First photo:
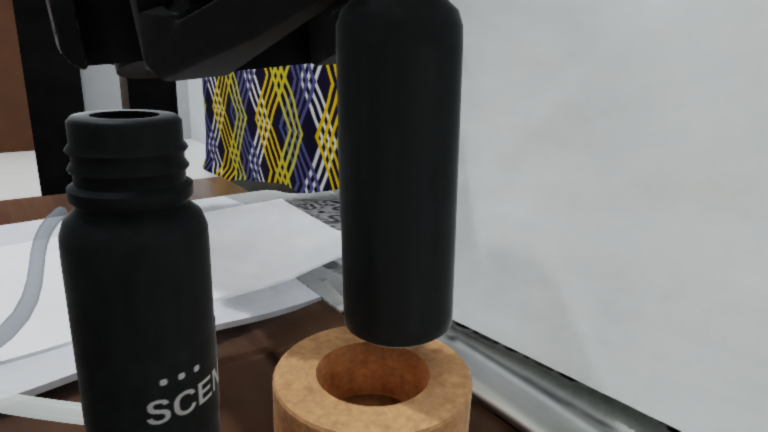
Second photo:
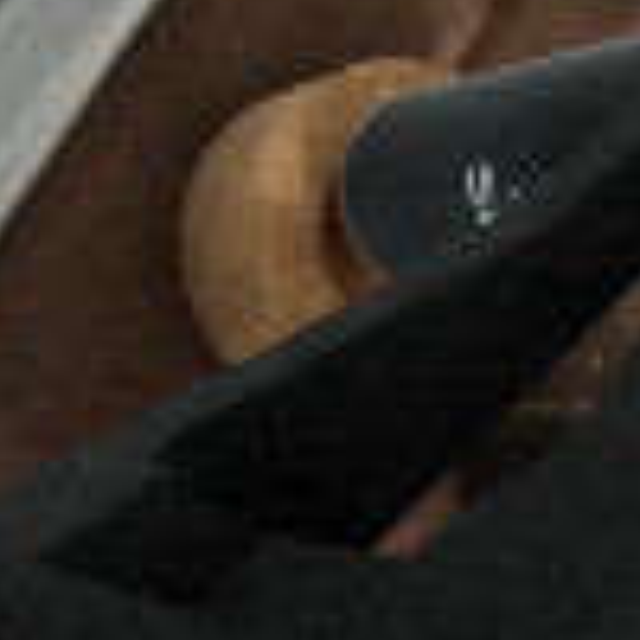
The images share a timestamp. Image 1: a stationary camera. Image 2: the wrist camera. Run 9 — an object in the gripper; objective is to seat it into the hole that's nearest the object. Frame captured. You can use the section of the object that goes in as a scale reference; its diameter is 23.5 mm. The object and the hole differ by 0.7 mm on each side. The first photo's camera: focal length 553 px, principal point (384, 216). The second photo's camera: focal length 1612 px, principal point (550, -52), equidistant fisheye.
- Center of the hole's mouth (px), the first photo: (373, 370)
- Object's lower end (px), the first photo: (397, 323)
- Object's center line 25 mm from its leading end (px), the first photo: (398, 215)
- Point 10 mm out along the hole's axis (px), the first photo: (374, 330)
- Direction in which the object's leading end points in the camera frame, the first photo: [0.00, 0.95, 0.31]
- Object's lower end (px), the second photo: (423, 192)
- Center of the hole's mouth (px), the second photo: (414, 234)
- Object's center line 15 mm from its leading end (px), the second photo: (490, 184)
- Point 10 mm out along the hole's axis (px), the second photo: (452, 228)
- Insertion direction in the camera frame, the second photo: [-0.52, 0.22, 0.83]
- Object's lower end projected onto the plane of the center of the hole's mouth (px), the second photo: (384, 200)
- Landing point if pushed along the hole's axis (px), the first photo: (395, 365)

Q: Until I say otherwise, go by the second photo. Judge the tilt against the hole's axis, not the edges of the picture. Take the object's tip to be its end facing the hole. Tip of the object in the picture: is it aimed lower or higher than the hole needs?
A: higher

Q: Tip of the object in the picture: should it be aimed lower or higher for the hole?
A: lower

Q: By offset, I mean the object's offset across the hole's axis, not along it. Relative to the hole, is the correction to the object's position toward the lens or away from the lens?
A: Away from the lens

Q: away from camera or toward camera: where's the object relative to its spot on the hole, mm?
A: toward camera, 3.1 mm

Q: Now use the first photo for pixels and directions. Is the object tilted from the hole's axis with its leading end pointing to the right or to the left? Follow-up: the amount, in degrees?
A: 2 deg right

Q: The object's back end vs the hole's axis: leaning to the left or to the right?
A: Left
